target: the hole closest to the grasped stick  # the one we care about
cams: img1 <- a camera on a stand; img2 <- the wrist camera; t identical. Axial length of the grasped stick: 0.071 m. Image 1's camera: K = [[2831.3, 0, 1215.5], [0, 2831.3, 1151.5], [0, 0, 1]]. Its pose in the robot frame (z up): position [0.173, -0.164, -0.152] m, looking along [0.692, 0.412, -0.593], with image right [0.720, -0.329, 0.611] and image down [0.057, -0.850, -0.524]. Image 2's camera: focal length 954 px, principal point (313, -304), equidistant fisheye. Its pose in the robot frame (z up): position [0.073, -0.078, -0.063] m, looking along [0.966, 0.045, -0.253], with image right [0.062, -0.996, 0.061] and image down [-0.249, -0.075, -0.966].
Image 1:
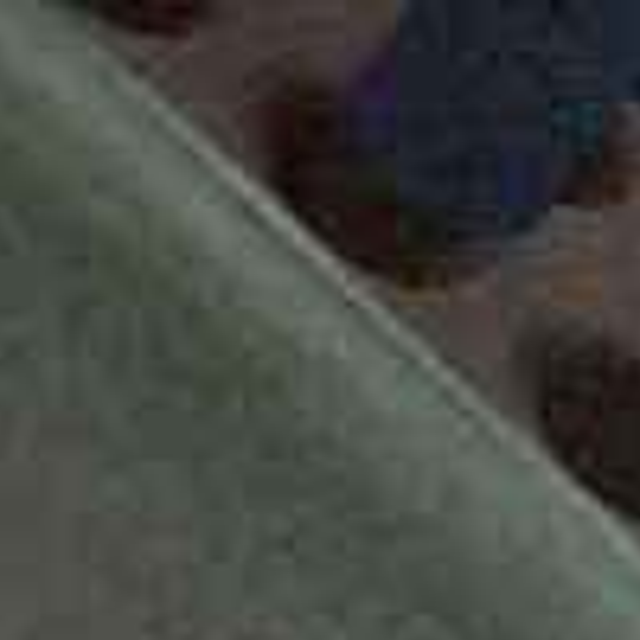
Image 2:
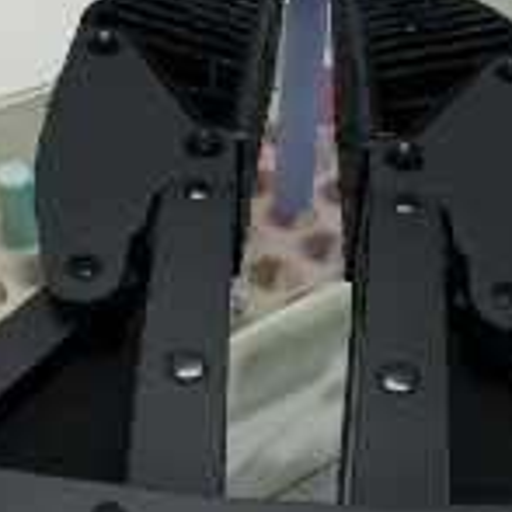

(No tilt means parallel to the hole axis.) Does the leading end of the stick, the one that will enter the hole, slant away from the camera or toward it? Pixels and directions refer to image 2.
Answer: toward
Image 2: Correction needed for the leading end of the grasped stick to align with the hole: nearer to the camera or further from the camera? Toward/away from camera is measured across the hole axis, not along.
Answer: nearer
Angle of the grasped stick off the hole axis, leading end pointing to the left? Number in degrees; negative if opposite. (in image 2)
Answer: 0
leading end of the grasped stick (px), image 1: (449, 156)
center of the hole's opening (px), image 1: (377, 205)
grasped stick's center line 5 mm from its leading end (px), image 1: (510, 64)
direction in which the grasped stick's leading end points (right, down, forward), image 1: [-0.63, 0.52, 0.58]
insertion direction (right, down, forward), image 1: [-0.61, 0.52, 0.59]
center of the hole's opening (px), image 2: (298, 215)
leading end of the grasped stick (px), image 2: (291, 200)
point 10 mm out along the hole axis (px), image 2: (301, 184)
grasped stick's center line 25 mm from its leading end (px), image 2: (298, 114)
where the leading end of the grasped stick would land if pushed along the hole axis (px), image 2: (291, 206)
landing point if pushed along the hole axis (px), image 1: (427, 191)
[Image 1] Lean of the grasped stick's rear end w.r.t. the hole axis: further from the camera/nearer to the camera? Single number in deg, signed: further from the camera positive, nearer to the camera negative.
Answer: 1
